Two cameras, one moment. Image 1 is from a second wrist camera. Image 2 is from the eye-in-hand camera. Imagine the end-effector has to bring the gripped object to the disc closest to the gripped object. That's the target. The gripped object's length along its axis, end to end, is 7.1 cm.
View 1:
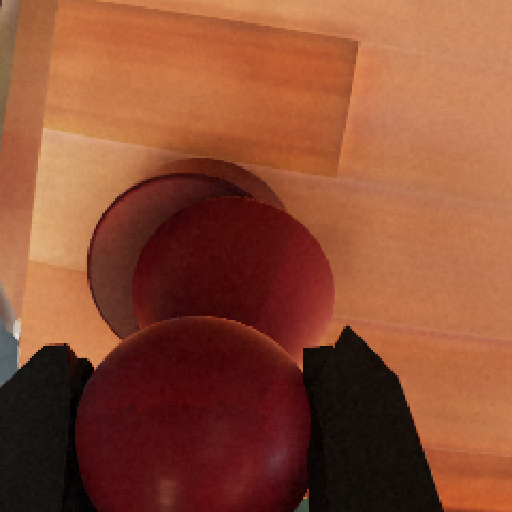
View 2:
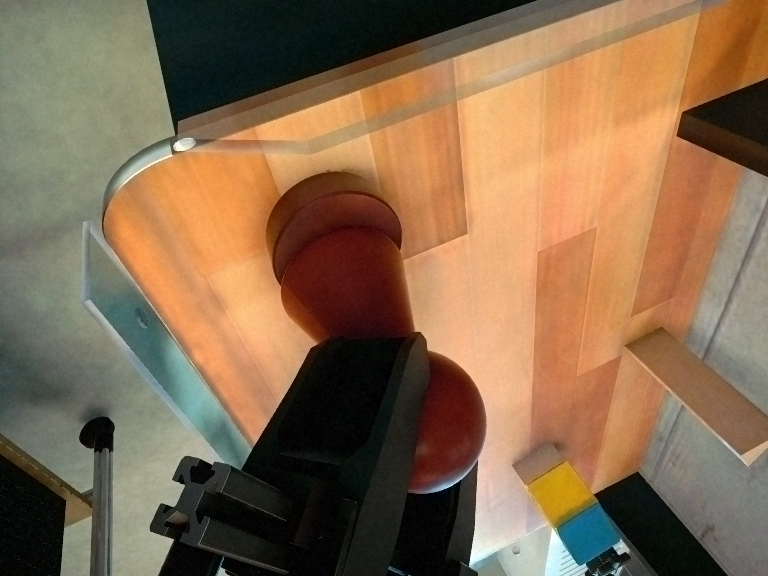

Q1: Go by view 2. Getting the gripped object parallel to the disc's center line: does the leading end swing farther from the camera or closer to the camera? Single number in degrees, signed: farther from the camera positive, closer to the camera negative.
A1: -1
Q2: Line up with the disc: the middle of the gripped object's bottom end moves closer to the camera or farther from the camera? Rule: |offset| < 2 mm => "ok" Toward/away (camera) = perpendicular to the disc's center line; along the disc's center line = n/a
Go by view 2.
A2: Closer
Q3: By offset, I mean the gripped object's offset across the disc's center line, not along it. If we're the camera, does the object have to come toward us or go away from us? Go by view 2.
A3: toward us
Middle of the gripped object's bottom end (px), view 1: [233, 293]
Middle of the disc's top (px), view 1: [186, 275]
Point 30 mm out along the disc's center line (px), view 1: [161, 334]
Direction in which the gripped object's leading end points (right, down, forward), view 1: [0.15, -0.11, 0.98]
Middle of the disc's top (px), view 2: [341, 254]
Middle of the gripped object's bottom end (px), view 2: [343, 281]
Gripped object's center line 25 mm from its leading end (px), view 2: [372, 334]
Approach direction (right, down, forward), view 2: [-0.37, -0.59, 0.71]
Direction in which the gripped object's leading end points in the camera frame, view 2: [-0.37, -0.59, 0.72]
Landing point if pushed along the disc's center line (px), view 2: [342, 280]
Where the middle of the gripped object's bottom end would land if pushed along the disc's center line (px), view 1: [233, 292]
